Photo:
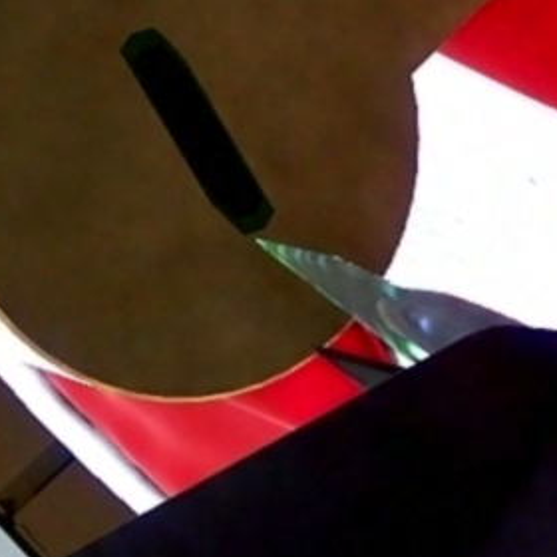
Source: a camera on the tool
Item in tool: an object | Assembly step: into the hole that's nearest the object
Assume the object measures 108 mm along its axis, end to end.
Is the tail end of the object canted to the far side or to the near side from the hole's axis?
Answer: near side
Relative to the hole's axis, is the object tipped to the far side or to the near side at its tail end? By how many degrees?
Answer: near side, 2°
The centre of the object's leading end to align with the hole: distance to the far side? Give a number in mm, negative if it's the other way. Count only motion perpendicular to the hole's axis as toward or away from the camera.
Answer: -9.4
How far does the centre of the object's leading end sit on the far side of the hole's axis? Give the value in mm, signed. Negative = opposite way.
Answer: 9.4
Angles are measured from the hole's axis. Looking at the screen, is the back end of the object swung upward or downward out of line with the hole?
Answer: downward
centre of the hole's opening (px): (199, 133)
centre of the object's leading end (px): (281, 291)
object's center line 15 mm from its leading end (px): (346, 327)
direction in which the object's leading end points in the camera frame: [-0.43, -0.15, 0.89]
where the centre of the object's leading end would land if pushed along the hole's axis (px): (273, 290)
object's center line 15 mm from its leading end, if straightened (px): (353, 300)
